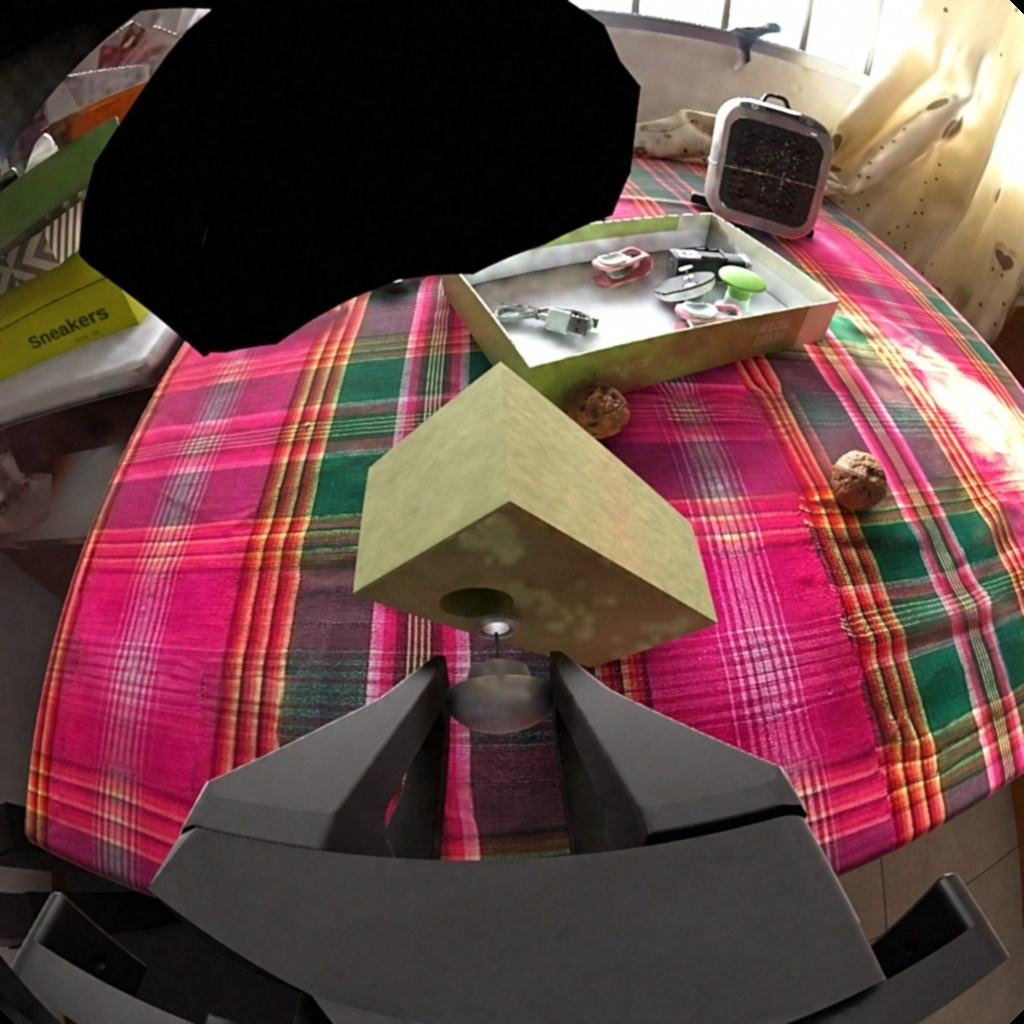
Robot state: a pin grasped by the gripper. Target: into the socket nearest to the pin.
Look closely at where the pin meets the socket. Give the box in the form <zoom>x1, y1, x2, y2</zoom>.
<zoom>400, 520, 660, 780</zoom>
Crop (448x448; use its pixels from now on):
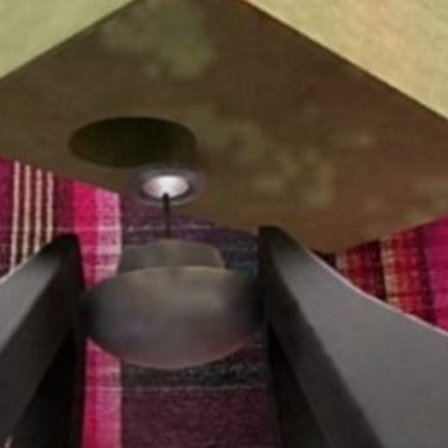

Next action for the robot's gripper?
Swing the pin's back end 5° further from the camera, pivoting on its leading end. Shift the pin 4.8 mm to the left and 6.2 mm nearer to the camera. Then guide it straight in.
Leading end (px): (164, 174)
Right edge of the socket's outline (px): (196, 142)
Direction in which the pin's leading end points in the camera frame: [-0.06, -0.78, 0.63]
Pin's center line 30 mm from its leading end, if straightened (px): (174, 365)
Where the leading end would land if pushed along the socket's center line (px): (164, 159)
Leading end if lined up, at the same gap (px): (132, 160)
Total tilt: 5°
